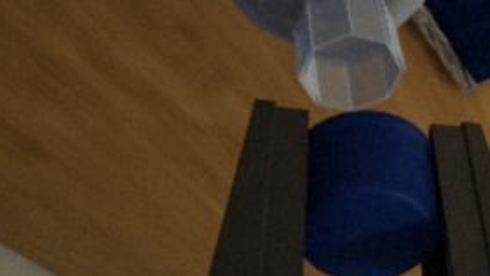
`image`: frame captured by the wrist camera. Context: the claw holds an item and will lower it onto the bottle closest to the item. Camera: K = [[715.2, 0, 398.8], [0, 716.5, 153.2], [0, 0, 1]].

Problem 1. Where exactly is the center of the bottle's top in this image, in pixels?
(352, 74)
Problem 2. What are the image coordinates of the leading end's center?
(363, 167)
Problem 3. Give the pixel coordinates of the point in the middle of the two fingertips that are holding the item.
(363, 153)
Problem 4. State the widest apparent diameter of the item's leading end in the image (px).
145 px
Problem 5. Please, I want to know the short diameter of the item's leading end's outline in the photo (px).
107 px
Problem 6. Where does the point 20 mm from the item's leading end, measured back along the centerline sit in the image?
(367, 231)
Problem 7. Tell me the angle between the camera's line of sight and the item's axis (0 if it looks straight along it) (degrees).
43°
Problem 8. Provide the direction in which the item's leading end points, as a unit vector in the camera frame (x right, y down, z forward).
[-0.07, -0.67, 0.74]
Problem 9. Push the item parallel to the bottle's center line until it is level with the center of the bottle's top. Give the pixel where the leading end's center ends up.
(349, 80)
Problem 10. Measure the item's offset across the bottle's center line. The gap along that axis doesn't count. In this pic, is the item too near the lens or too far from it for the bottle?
Too far
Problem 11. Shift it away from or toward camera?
Toward
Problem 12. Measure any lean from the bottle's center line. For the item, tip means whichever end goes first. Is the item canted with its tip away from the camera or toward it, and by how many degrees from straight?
Tip away from the camera, 7°
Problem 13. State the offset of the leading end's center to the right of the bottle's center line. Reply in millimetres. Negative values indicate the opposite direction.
-1
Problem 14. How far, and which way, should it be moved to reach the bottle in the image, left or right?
1 mm right
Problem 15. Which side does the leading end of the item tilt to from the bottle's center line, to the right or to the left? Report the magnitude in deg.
right, 4°
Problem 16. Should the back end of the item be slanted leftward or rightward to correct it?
It should be slanted rightward.
